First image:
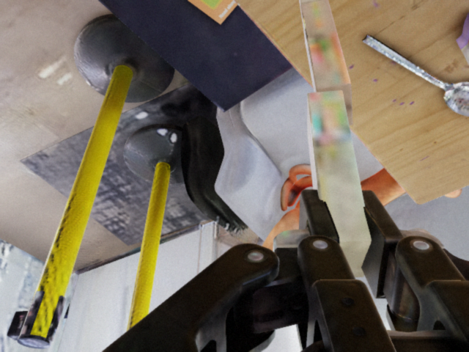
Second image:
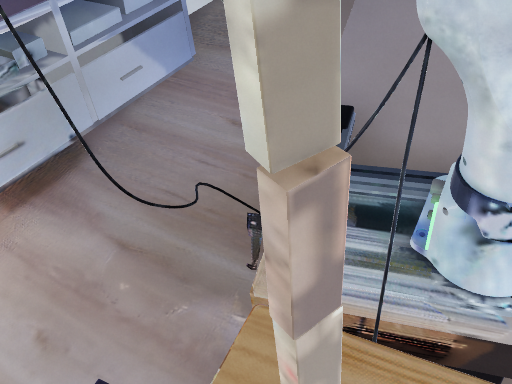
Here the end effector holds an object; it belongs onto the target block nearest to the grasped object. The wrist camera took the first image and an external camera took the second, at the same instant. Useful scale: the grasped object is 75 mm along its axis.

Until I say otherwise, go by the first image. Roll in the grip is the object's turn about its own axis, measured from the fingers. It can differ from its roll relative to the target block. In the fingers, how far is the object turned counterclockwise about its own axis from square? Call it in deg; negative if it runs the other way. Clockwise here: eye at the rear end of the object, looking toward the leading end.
+7.0
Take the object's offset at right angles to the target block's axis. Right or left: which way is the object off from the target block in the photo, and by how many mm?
Left, 5 mm
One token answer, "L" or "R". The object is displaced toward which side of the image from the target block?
L
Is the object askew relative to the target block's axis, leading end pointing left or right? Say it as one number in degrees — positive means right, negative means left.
+1.1
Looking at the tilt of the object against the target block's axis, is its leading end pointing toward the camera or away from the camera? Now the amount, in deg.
toward, 0.3°
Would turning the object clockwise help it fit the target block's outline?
No.
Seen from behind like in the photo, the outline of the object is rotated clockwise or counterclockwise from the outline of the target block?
clockwise
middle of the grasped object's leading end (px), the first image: (323, 112)
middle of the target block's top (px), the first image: (335, 108)
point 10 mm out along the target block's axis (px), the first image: (338, 123)
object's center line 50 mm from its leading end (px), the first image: (337, 201)
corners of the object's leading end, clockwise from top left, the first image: (307, 92), (342, 89), (339, 131), (307, 133)
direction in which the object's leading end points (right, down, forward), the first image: [0.03, -0.76, 0.65]
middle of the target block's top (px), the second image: (304, 161)
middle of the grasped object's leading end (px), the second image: (293, 147)
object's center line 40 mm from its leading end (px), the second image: (285, 17)
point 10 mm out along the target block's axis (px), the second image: (303, 133)
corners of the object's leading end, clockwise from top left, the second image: (245, 151), (312, 122), (341, 143), (271, 175)
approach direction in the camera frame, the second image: [0.08, 0.75, 0.66]
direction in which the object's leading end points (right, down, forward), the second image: [0.10, 0.75, 0.65]
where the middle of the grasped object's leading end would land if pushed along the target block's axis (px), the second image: (293, 152)
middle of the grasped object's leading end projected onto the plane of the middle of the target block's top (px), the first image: (323, 109)
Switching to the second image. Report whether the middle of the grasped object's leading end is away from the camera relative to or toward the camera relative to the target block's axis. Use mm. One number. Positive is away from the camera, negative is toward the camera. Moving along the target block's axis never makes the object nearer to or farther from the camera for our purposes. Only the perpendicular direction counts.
+4
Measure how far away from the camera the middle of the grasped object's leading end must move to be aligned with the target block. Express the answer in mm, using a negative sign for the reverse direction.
-4
